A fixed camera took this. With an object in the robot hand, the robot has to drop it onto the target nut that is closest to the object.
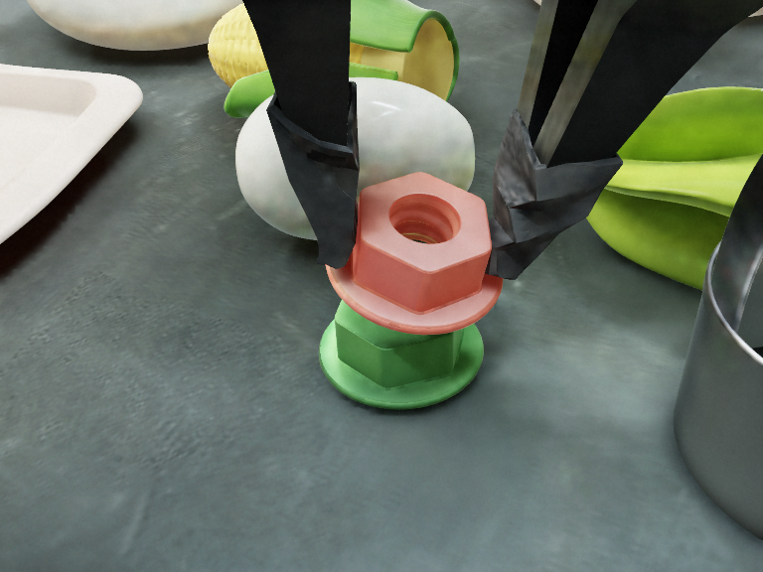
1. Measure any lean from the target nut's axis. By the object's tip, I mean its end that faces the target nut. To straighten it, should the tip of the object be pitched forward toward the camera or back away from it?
The tip should be pitched forward toward the camera.
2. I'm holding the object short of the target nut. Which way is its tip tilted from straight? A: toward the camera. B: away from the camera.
B
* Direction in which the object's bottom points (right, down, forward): [-0.13, 0.67, 0.73]
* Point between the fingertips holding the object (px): (415, 263)
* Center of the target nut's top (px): (399, 303)
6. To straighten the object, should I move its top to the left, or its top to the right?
Top to the left
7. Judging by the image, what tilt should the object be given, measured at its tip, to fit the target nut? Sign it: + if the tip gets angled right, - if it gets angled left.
9.7°
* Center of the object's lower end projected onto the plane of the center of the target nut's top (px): (414, 305)
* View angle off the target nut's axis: 50.7°
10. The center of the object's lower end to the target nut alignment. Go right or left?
Left
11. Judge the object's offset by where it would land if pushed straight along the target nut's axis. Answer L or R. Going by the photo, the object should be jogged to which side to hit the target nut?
L
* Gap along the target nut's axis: 9 mm
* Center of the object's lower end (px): (413, 267)
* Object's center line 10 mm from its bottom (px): (422, 230)
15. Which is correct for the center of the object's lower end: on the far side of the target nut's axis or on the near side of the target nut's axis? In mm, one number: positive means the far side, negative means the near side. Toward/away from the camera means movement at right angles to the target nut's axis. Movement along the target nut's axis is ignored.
-1
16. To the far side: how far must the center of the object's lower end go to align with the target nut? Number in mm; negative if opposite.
+1
